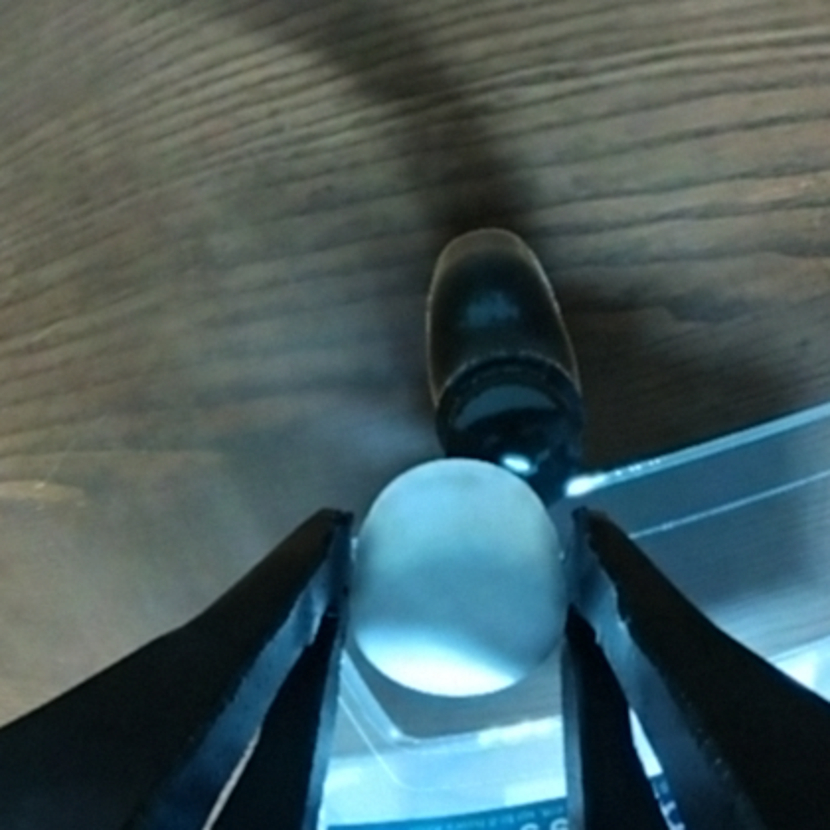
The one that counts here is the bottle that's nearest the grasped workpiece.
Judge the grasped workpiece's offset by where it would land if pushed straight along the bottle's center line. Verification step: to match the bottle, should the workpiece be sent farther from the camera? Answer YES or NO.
NO
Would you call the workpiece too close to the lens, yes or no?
No
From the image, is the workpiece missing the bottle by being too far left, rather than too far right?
Yes
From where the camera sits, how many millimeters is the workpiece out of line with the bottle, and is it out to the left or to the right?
9.7 mm, to the left
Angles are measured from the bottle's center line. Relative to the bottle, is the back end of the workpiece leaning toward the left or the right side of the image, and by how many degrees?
Toward the right side, 2 degrees
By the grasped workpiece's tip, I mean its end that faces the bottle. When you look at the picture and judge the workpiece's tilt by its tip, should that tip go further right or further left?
The tip should go further right.
